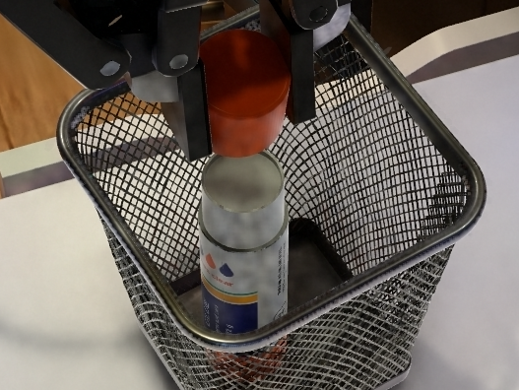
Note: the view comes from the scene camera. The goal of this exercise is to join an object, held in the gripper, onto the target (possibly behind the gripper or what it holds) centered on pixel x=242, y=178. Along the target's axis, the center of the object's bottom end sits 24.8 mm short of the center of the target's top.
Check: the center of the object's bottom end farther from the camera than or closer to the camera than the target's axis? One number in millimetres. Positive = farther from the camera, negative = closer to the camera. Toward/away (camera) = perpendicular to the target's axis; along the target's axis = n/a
+5.1
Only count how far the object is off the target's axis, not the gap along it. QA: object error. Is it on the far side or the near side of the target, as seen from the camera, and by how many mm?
Far side, 5.1 mm
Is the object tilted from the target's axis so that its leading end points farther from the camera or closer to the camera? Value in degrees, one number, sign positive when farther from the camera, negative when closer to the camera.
+10.9
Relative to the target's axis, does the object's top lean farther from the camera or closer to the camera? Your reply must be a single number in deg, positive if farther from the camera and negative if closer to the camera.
-10.9
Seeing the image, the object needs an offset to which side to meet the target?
The right
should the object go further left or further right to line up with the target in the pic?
further right
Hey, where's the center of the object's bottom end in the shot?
[235, 113]
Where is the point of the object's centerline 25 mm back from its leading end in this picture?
[240, 72]
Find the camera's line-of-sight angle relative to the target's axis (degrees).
34.4°
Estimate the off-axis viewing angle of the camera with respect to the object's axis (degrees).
25.7°
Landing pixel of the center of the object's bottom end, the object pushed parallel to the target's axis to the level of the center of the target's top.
[236, 163]
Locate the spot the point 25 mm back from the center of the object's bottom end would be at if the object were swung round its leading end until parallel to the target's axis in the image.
[233, 57]
